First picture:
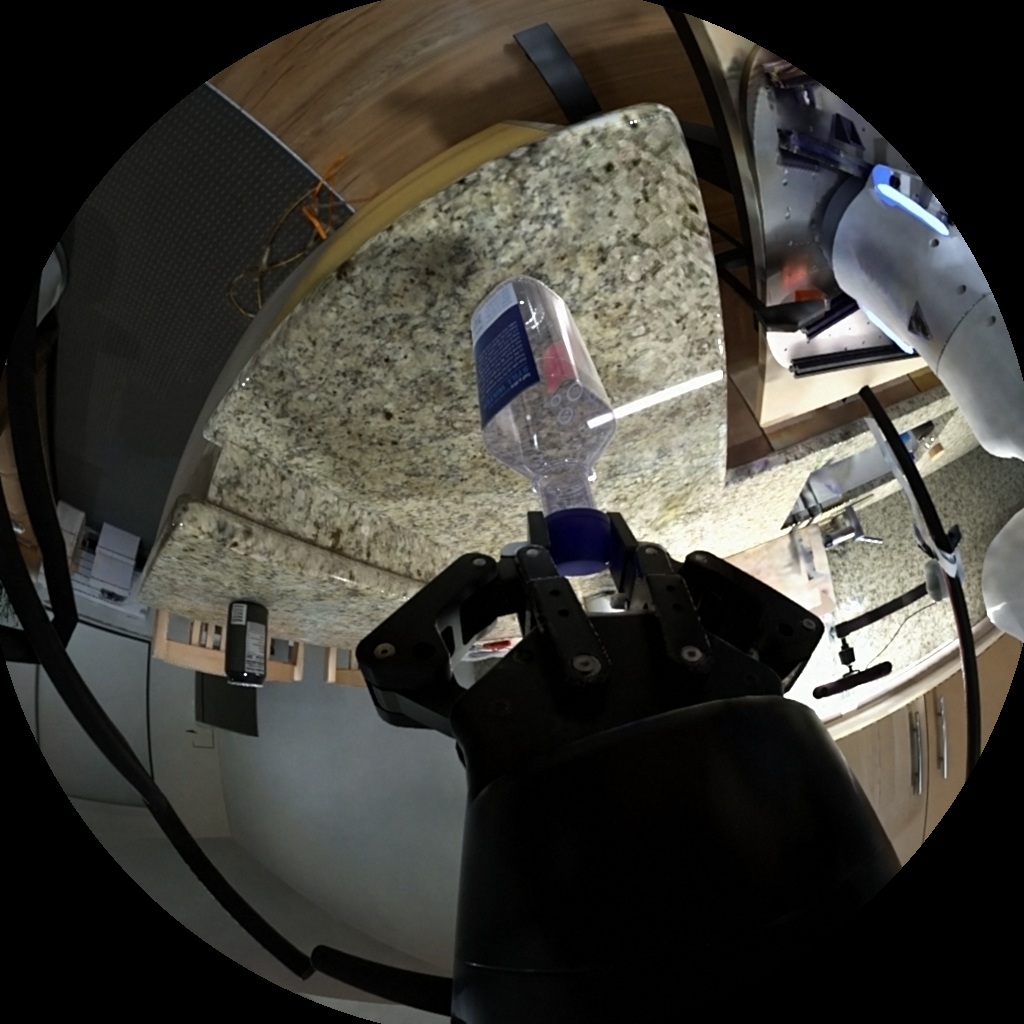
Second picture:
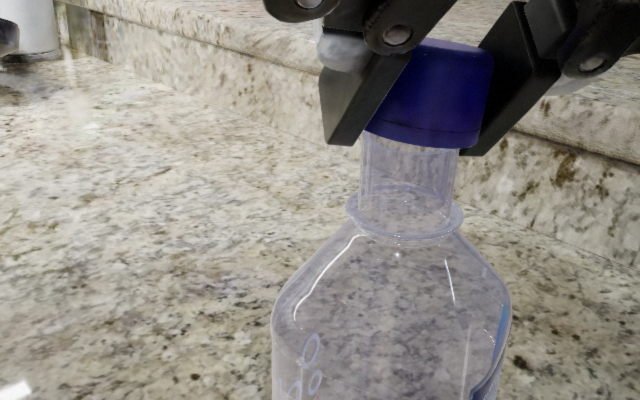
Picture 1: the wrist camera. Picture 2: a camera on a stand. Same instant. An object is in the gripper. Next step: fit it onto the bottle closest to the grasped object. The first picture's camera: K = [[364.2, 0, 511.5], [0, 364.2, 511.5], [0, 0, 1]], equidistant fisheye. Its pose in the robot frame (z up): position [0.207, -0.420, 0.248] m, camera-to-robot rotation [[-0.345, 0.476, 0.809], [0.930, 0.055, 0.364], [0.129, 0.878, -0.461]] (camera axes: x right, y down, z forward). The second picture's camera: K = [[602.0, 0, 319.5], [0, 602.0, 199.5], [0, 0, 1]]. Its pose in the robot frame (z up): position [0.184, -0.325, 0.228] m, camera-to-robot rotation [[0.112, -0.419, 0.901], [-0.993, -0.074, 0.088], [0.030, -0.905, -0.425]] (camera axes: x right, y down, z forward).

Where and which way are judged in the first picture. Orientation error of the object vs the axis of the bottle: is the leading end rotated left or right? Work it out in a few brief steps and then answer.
Leading end at (575, 522)
20 mm back along its center line: (578, 564)
If it were straight, that would be at (584, 563)
The difference has a component of 6.2 px left
At about 2.31 px/mm, that's 6.2 / 2.31 = 2.7 mm
Its back end leans asin(2.7 / 20) = 8° that way, so its leading end points right
Final answer: Right
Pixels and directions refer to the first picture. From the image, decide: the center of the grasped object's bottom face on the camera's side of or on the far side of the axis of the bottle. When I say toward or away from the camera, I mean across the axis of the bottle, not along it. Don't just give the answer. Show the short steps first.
The first picture: leading end at (575, 522), bottle at (572, 519)
The second picture: leading end at (414, 130), bottle at (410, 137)
Let g be the gap along the axis, d the offset away from the first picture's camera, and s the offset to the right in the first picture
s ≈ 0.9 mm
In the first picture it looks 1.5 mm out along the axis: 0.91 g + 0.42 d = 1.5
In the second picture it looks 0.9 mm across the axis (right is positive): -0.61 d - 0.79 s = 0.9
Solving: g = 2.9 mm, d = -2.6 mm
Final answer: Camera's side
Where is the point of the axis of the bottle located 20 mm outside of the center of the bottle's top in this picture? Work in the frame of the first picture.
(581, 559)
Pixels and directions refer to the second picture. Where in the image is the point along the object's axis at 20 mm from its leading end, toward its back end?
(431, 50)
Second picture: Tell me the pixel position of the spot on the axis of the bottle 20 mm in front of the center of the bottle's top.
(418, 59)
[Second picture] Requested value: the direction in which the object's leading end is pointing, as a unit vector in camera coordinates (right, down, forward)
[-0.14, 0.93, 0.35]
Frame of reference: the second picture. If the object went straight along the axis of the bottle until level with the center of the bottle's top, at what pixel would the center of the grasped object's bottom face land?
(413, 140)
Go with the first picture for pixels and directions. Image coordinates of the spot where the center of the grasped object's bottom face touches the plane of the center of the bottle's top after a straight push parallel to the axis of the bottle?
(573, 516)
